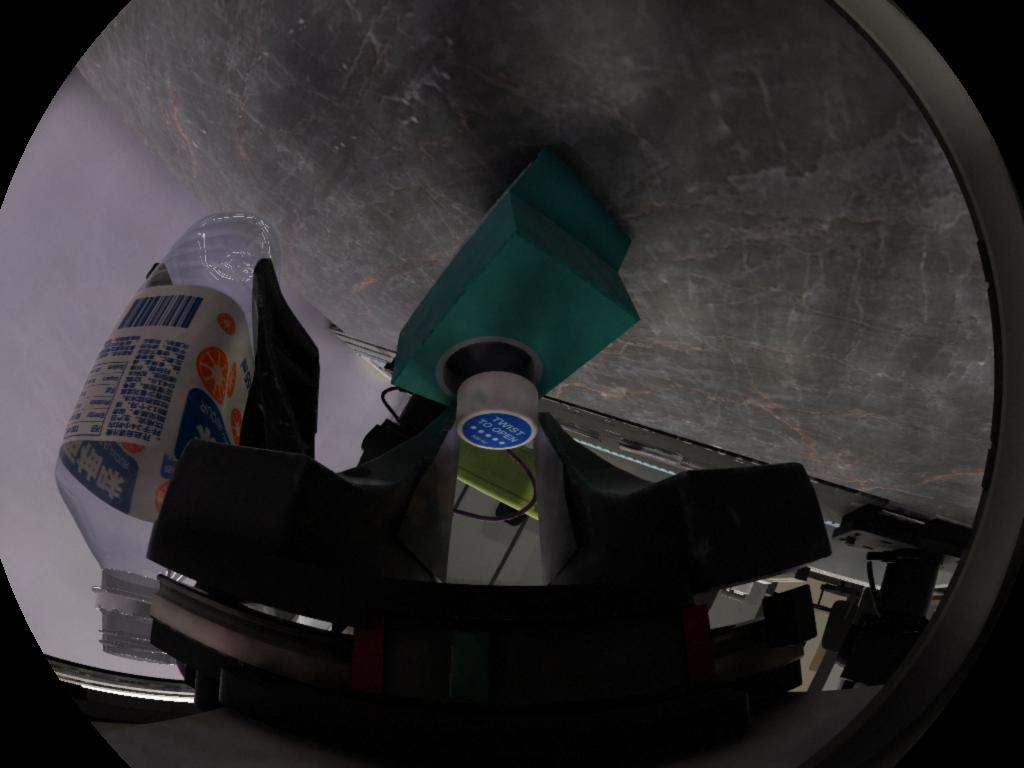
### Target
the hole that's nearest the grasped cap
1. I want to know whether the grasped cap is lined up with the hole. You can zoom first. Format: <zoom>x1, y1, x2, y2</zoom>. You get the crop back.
<zoom>420, 290, 630, 500</zoom>
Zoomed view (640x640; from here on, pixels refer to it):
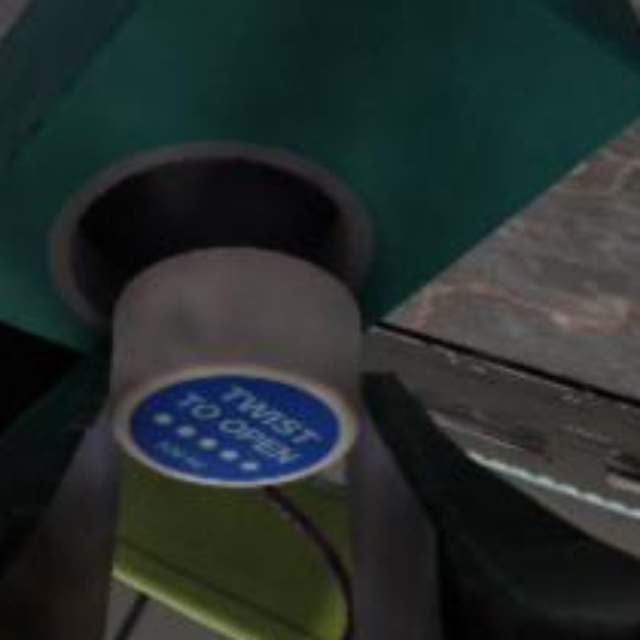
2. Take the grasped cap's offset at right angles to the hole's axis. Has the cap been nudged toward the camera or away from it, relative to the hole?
Away from it
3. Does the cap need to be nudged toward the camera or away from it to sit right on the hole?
Toward it
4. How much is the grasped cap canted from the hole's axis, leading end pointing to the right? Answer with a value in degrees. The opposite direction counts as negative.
4
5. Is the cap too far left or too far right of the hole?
right
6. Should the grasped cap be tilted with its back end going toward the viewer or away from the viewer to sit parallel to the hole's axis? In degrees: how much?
2 degrees toward
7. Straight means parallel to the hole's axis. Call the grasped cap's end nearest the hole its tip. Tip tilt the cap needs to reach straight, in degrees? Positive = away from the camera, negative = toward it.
+2°
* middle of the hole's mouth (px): (210, 259)
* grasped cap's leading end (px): (237, 324)
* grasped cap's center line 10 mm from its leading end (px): (235, 392)
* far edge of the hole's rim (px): (216, 343)
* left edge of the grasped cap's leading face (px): (115, 323)
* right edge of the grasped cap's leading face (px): (360, 324)
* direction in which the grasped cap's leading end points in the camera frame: [0.00, -0.80, 0.60]
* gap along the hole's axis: 1 mm
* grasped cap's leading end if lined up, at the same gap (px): (211, 268)
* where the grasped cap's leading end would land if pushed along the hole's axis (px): (236, 314)
